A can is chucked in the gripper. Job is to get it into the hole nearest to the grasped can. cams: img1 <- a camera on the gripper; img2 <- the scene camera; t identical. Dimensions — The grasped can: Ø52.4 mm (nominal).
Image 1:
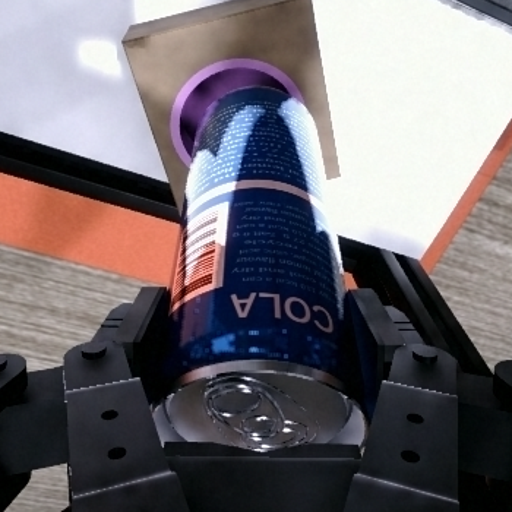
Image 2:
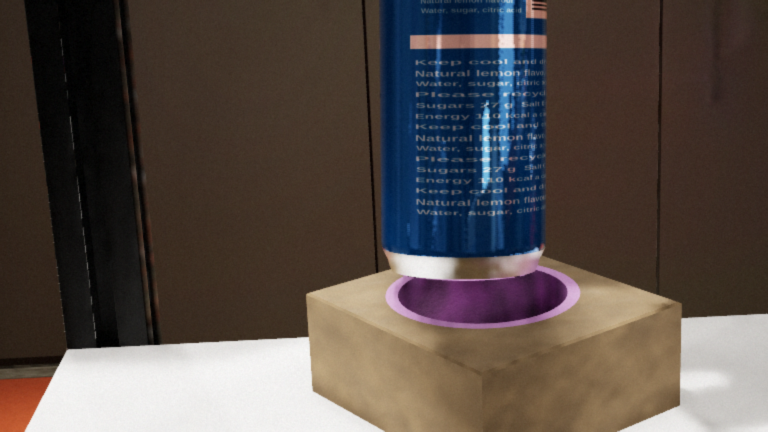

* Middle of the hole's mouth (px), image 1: (239,126)
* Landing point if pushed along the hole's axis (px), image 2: (464,296)
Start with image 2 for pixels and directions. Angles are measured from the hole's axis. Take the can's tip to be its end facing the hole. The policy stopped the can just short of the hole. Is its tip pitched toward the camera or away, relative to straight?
Its tip is pitched toward the camera.
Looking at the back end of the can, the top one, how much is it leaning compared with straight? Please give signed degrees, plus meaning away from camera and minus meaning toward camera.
+11°
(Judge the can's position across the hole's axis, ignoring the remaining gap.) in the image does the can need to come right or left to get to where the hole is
right
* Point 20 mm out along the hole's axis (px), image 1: (243,143)
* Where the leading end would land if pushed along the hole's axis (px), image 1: (254,124)
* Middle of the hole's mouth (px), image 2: (482,292)
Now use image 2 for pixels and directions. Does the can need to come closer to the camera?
No.
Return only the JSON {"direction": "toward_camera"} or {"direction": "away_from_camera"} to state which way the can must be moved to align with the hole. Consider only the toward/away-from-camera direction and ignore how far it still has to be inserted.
{"direction": "away_from_camera"}
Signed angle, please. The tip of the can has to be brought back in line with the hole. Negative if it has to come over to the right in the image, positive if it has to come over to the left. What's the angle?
-2°
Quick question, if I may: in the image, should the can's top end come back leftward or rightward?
It should come back 2° leftward.
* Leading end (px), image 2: (463,270)
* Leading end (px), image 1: (256,132)
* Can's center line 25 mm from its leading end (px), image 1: (256,164)
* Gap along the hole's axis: 9 mm
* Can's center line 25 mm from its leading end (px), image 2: (463,192)
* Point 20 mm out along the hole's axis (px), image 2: (480,233)
